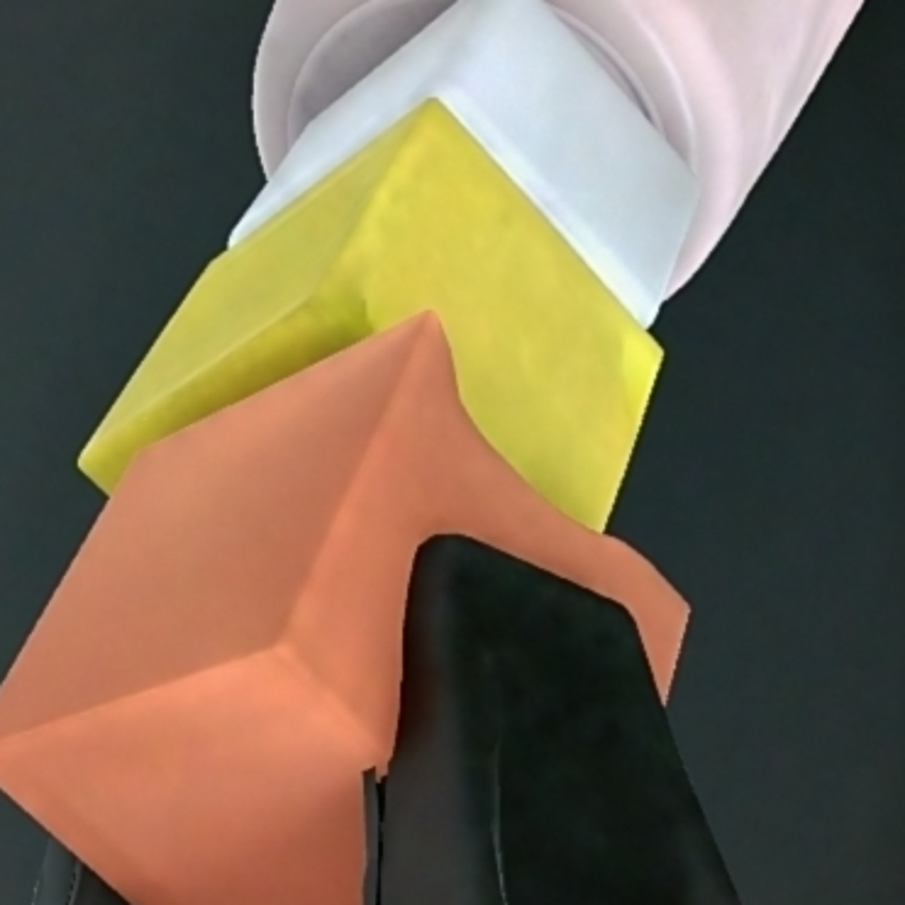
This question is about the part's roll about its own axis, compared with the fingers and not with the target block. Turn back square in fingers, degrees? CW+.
-5°
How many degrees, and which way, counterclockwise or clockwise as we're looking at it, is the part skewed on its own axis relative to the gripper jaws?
5 degrees clockwise
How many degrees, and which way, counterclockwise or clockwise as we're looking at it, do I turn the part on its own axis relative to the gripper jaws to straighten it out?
5 degrees counterclockwise
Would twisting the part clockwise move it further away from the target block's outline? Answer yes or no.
Yes
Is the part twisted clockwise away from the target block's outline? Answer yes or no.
Yes
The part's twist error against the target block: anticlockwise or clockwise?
The twist error is clockwise.
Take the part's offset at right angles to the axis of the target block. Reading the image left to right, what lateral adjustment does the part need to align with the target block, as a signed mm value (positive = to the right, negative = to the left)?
-6.7 mm
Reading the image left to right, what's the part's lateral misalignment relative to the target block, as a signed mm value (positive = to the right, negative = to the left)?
+6.7 mm
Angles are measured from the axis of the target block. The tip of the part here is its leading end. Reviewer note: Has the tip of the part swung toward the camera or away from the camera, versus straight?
The tip has swung 2° toward the camera.
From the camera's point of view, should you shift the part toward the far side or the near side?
The far side
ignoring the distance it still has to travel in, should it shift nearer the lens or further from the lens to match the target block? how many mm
further from the lens, 6.9 mm
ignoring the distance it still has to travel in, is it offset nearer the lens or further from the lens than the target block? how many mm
nearer the lens, 6.9 mm
